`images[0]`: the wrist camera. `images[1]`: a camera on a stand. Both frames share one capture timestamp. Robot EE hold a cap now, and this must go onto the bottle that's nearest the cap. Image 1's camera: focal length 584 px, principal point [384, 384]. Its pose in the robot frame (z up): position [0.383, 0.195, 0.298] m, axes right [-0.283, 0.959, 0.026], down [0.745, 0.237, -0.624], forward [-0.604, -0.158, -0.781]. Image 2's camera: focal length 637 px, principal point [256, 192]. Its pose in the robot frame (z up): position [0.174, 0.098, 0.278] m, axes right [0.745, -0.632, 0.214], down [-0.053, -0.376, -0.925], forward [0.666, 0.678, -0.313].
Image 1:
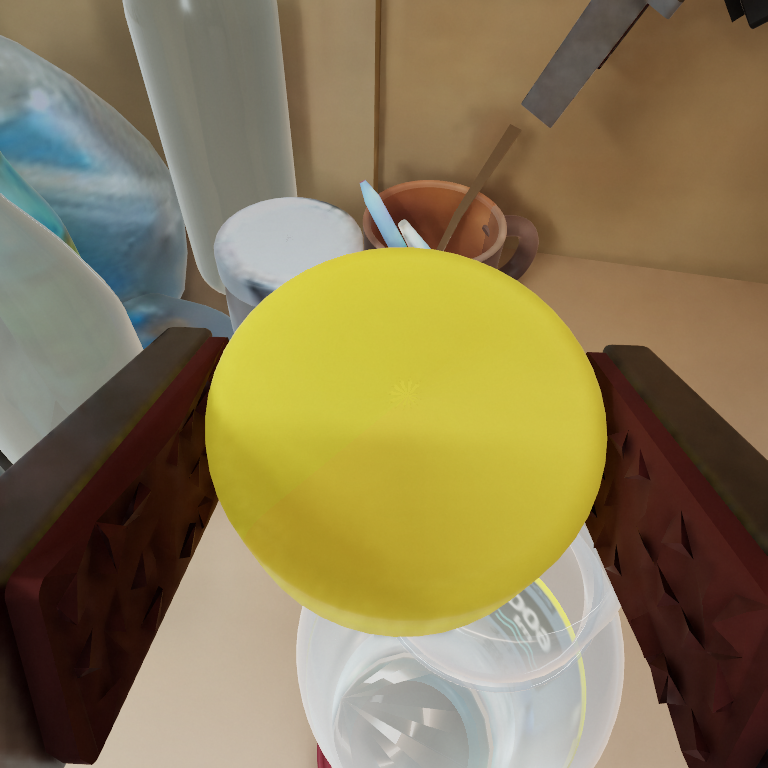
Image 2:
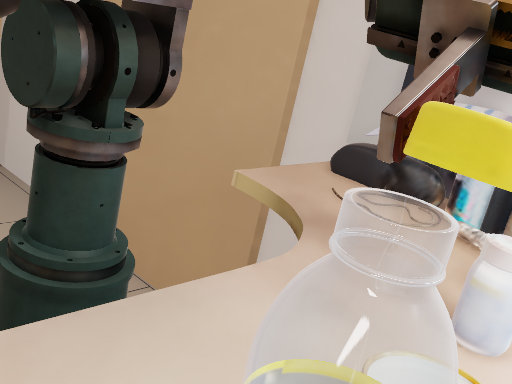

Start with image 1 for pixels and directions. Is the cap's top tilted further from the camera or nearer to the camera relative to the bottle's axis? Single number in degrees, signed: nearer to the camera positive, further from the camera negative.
11
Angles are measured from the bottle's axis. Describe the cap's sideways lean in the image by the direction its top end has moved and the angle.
Right, 3°
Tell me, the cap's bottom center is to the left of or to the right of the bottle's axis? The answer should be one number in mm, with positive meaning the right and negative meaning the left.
-15.4
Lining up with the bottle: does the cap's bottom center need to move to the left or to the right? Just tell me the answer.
Right
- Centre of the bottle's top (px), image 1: [505, 521]
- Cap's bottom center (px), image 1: [400, 457]
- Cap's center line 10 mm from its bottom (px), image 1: [403, 425]
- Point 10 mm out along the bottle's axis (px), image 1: [519, 487]
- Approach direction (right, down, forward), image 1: [-0.03, 0.62, 0.78]
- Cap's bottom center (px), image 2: [467, 175]
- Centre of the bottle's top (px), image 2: [401, 209]
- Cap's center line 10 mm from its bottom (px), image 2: [480, 143]
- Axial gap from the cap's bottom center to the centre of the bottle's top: 17.1 mm
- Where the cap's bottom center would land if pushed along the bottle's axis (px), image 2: [450, 228]
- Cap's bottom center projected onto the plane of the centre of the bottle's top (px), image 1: [394, 519]
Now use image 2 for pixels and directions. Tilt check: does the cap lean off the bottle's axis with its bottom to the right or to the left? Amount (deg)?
Left, 3°
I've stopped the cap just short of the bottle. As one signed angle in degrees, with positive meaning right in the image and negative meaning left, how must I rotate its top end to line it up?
-3°
